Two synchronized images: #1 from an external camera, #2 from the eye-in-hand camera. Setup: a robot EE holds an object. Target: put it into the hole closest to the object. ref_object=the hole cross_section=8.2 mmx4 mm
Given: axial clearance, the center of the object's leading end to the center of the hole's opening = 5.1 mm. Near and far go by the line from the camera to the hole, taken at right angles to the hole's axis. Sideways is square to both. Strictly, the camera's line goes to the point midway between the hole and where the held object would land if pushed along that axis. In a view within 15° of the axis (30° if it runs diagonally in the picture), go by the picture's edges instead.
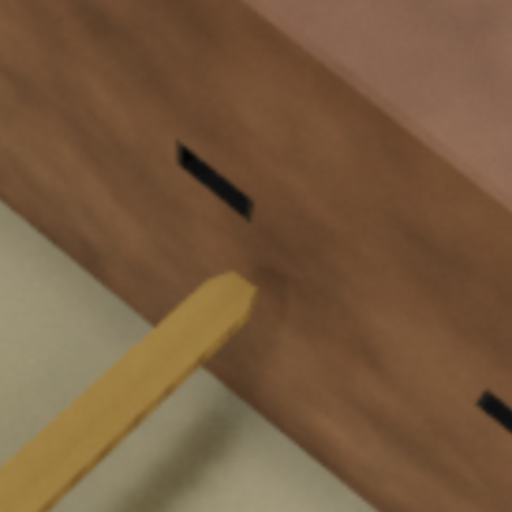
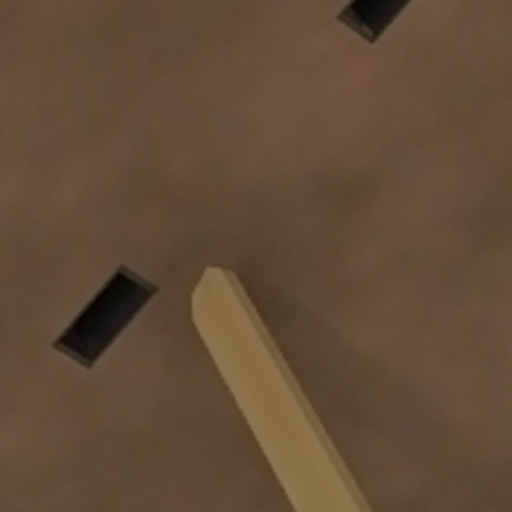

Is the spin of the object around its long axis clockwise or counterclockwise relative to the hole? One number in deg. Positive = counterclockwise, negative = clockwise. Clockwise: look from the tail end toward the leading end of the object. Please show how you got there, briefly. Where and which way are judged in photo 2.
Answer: Across its leading end, its midline runs from (194, 305) to (217, 260)
Matched to the hole, that would run from (187, 302) to (223, 262)
So it's rolled about 17° counterclockwise
=> 17
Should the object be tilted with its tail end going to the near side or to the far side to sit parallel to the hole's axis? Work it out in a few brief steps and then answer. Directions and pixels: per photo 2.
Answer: If it were straight, the object would be seen about 37° from end-on
It's seen about 39° from end-on
Its tail end leans 39 - 37 = 2° to the far side, so its leading end points to the near side
=> Near side
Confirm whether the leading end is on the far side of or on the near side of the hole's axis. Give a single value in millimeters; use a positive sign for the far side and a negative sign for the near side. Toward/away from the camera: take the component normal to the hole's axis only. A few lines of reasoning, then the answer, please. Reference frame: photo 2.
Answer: Photo 2: leading end at (205, 282), hole at (105, 317)
Photo 1: leading end at (245, 283), hole at (214, 182)
Let g be the gap along the axis, d the offset away from photo 2's camera, and s the offset to the right in photo 2
s ≈ 9.0 mm
In photo 2 it looks 1.5 mm out along the axis: 0.59 g + 0.81 d - 0.02 s = 1.5
In photo 1 it looks 4.4 mm out along the axis: 0.94 g + 0.35 d + 0.02 s = 4.4
Solving: g = 5.1 mm, d = -1.6 mm
=> -1.6
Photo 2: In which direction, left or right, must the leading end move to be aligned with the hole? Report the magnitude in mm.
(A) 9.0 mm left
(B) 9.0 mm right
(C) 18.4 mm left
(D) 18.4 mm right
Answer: A
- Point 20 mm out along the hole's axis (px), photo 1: (45, 329)
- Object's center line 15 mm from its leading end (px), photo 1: (120, 400)
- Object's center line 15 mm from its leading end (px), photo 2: (262, 383)
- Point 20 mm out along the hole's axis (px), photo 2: (173, 446)
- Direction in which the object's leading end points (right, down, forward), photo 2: [-0.32, -0.44, 0.84]
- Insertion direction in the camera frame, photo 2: [-0.32, -0.40, 0.86]
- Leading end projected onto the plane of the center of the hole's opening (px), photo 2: (187, 252)
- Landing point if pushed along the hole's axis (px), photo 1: (282, 247)
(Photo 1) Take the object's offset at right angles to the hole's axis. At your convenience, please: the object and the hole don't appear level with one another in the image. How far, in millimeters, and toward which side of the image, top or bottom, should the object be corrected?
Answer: Toward the top, 9.1 mm
